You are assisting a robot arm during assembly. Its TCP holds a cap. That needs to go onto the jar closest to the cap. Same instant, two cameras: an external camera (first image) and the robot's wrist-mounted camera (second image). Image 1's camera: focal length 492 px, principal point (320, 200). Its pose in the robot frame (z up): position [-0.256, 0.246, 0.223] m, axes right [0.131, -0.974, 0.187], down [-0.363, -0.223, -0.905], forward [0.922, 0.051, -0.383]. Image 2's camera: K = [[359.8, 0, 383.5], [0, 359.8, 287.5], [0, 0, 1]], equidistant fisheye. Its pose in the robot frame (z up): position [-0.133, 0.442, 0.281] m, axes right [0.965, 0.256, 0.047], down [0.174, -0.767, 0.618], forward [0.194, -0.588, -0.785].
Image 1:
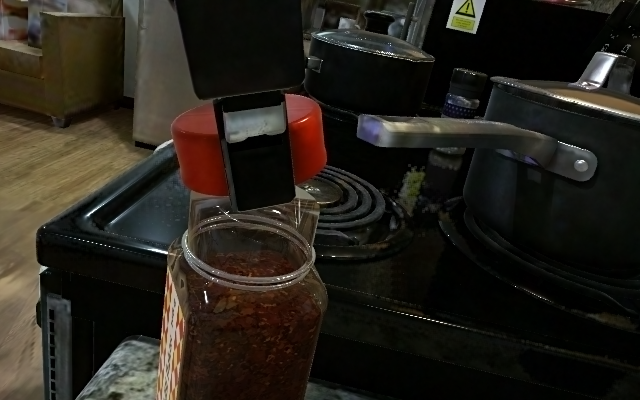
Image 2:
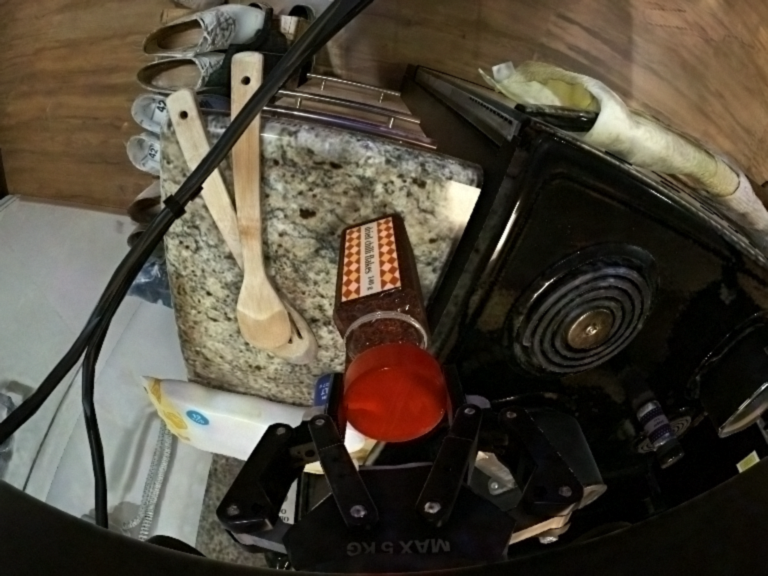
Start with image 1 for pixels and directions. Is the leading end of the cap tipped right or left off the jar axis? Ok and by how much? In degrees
16.1° right
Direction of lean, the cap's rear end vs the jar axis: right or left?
left
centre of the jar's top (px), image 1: (256, 198)
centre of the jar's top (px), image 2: (386, 370)
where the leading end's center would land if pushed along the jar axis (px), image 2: (392, 368)
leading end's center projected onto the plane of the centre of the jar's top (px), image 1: (250, 194)
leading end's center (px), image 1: (254, 166)
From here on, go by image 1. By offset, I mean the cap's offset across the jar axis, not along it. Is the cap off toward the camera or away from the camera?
away from the camera
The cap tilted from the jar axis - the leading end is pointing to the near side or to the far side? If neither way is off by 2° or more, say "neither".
far side
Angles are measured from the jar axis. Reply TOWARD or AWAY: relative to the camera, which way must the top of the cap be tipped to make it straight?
AWAY
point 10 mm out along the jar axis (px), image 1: (260, 174)
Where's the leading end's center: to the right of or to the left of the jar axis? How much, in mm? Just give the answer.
2.5 mm left
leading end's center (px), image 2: (393, 383)
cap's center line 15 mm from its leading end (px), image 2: (394, 400)
